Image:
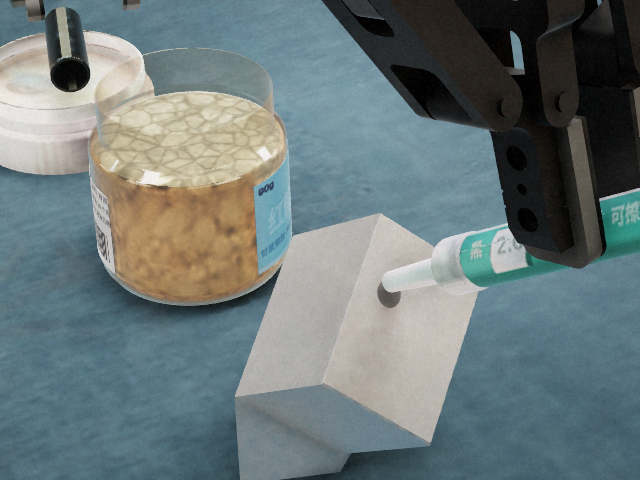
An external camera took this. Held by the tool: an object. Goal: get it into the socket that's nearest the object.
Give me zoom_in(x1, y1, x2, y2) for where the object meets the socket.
zoom_in(340, 230, 440, 330)
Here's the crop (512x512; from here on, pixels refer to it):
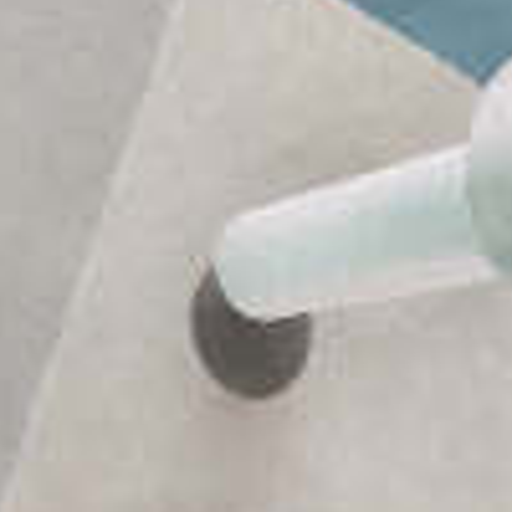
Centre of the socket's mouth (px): (251, 324)
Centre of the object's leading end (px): (258, 265)
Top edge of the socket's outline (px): (236, 251)
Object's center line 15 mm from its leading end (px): (416, 226)
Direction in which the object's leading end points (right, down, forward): [-0.54, 0.16, 0.83]
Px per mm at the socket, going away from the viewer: 14.4
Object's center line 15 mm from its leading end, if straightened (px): (423, 231)
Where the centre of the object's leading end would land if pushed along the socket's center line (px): (249, 267)
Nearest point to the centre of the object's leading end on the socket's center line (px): (260, 323)
